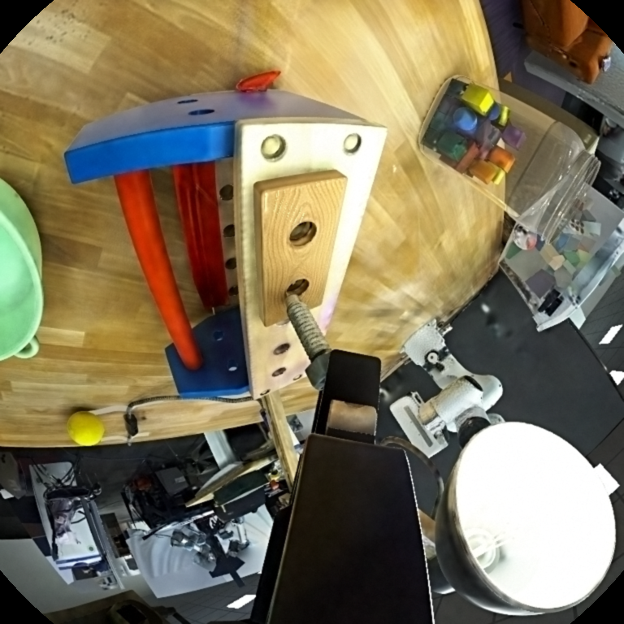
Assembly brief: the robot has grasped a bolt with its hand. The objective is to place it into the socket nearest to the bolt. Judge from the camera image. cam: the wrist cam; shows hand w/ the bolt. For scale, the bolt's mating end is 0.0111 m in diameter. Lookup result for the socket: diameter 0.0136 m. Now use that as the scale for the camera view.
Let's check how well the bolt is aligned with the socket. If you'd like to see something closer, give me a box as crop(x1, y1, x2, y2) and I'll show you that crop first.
crop(220, 270, 340, 390)
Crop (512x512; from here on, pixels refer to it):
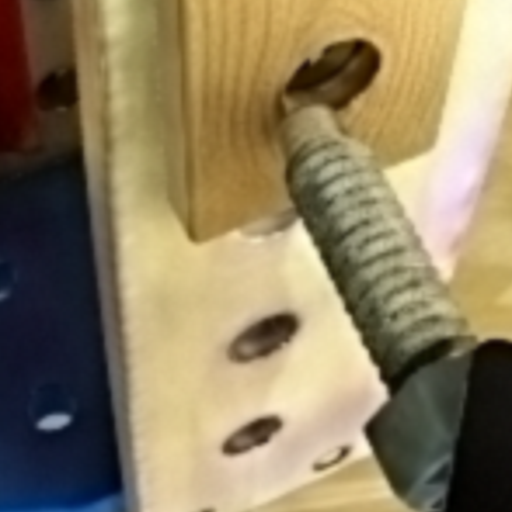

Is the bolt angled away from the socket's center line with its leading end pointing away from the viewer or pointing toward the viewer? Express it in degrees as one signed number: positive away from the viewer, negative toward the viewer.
6

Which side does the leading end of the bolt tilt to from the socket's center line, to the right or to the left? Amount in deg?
5 deg right

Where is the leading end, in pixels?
(304, 124)

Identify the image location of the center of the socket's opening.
(332, 81)

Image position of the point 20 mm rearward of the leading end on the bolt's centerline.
(368, 245)

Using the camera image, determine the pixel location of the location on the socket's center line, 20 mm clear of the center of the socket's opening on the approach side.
(414, 195)

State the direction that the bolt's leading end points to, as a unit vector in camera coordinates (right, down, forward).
[-0.41, -0.72, 0.56]

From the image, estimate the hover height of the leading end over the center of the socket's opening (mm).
2.9

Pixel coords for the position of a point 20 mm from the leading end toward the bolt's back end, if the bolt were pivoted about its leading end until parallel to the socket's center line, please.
(386, 243)

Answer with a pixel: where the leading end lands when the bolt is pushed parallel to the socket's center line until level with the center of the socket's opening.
(293, 108)

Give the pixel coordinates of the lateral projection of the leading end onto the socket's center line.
(343, 96)
